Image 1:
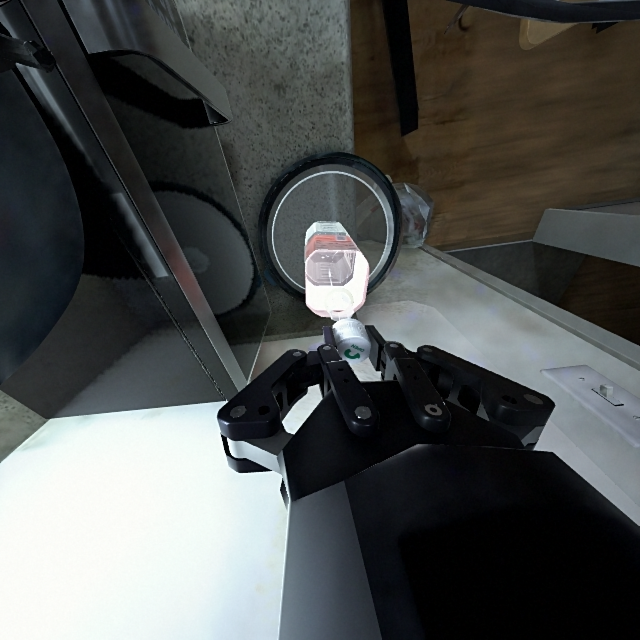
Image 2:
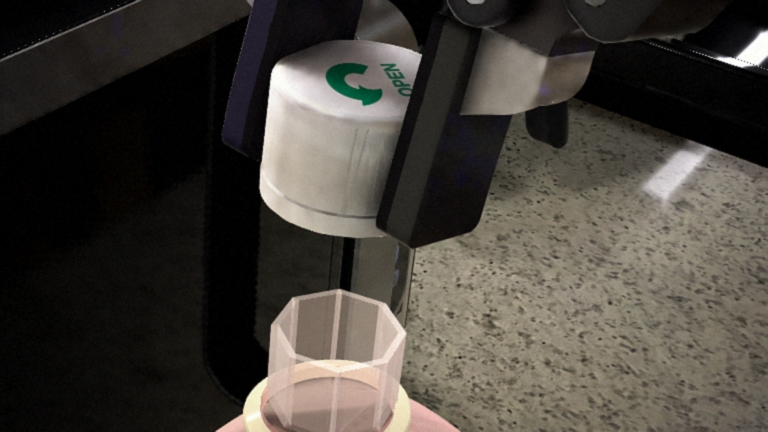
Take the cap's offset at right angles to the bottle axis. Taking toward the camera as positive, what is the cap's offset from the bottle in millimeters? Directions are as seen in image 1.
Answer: -2.0 mm
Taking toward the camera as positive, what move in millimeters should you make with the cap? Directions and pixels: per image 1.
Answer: 2.0 mm
